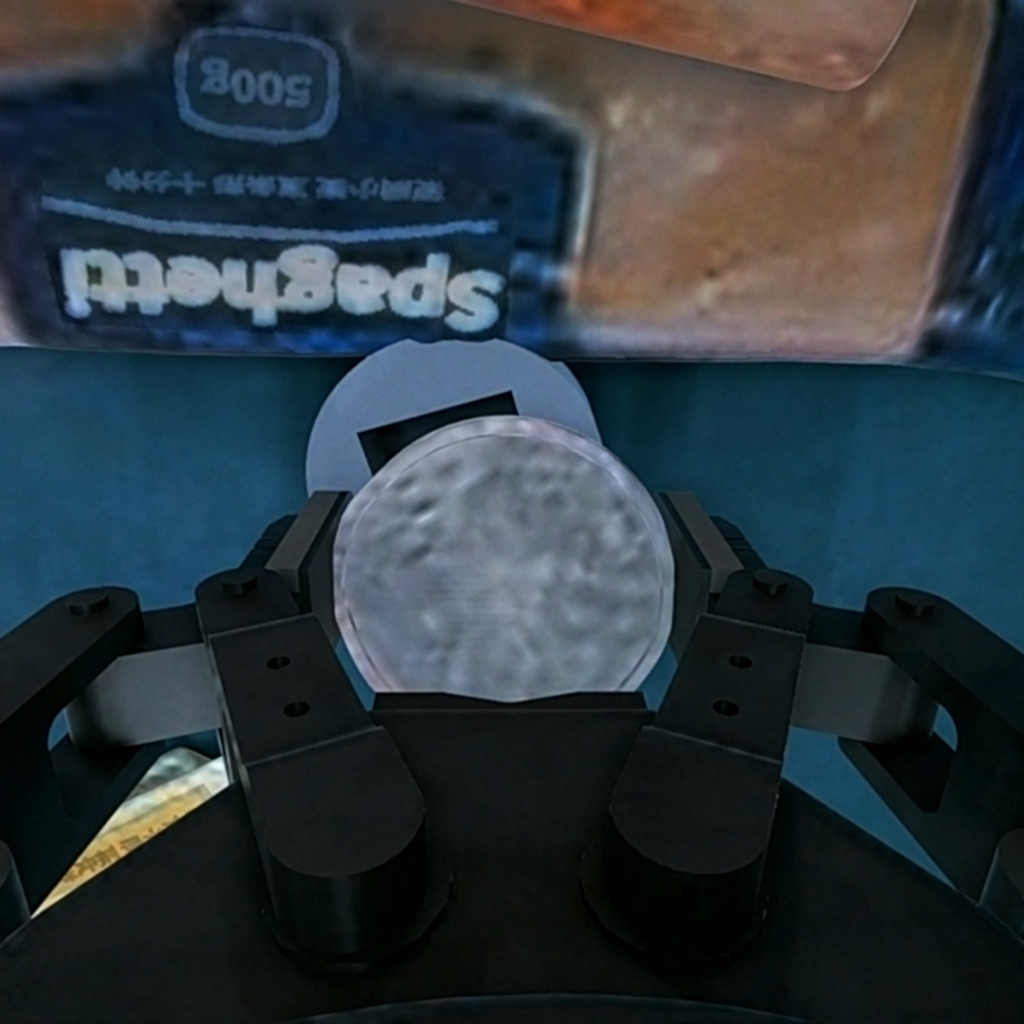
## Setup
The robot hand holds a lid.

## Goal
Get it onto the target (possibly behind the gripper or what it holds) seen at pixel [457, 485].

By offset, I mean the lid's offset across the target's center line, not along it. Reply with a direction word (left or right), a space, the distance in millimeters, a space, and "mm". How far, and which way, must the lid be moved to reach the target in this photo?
left 11.1 mm
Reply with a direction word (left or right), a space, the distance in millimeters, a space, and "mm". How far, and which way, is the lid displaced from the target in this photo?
right 11.1 mm
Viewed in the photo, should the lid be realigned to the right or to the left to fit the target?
Left
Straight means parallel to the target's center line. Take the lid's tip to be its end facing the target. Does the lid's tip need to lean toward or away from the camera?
It needs to lean toward the camera.
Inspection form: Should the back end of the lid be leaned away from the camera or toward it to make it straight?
The back end should be leaned 11° away from the camera.
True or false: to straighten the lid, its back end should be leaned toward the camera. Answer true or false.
false
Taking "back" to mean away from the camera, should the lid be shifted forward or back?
forward
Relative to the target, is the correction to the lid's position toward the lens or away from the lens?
Toward the lens
